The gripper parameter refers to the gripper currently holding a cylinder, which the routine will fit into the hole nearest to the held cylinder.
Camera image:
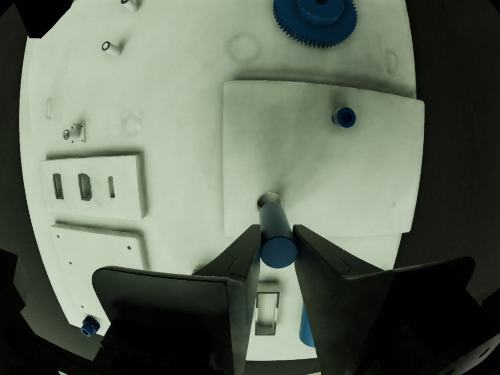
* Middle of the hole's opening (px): x=269, y=205
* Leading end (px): x=272, y=214
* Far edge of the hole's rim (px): x=272, y=217
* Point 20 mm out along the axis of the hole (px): x=271, y=215
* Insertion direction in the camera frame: [0.02, -0.23, 0.97]
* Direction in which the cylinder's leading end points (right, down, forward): [0.03, -0.22, 0.97]
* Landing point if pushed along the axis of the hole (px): x=270, y=207
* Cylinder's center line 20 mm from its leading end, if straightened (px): x=274, y=226
